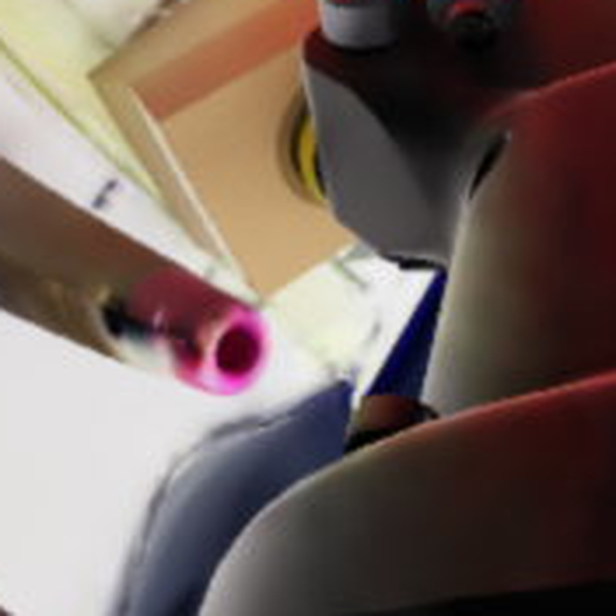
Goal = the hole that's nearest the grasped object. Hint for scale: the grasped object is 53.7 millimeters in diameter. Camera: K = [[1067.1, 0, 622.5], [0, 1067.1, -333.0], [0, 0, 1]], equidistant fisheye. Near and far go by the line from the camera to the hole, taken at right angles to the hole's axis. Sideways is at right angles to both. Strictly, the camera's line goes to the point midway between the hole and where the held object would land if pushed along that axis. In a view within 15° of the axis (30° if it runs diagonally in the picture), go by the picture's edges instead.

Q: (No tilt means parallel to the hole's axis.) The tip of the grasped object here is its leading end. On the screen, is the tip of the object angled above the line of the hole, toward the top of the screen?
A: No
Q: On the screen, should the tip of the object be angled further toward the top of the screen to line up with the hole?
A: Yes
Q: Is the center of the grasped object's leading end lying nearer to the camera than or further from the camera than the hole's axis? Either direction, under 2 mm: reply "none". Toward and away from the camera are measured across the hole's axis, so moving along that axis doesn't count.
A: none
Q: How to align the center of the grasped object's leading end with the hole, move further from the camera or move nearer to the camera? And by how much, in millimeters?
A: 0 mm
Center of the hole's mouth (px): (353, 134)
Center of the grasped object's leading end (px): (361, 143)
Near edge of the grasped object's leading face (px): (315, 105)
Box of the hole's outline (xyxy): [289, 70, 413, 196]
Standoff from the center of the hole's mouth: 7 mm
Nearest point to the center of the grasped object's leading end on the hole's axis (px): (362, 142)
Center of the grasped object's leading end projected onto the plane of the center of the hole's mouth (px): (352, 135)
